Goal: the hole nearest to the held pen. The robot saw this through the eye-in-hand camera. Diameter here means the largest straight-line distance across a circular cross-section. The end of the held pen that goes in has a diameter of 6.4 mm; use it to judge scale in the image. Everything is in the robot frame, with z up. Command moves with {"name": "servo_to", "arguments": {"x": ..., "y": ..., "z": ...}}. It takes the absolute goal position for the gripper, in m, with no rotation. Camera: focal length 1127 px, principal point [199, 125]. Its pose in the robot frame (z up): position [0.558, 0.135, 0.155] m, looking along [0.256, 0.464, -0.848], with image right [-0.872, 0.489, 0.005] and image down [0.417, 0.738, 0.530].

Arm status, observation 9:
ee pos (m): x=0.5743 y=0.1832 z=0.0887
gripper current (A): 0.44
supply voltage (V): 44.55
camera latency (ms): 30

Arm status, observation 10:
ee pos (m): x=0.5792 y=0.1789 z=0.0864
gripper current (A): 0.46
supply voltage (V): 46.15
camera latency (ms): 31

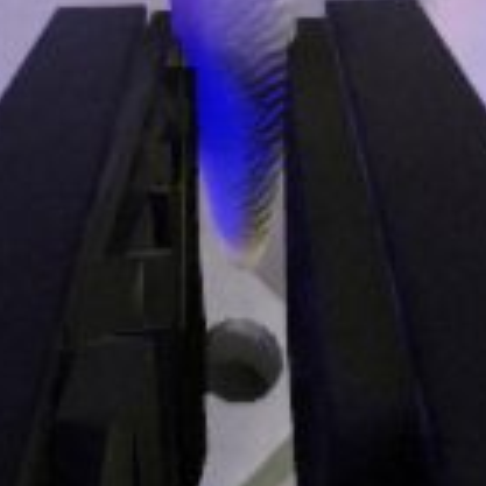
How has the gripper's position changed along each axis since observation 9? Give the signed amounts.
x=0.0049 y=-0.0043 z=-0.0023
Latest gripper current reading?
0.46 A
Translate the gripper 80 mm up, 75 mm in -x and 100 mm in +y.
{"name": "servo_to", "arguments": {"x": 0.5042, "y": 0.2789, "z": 0.1664}}
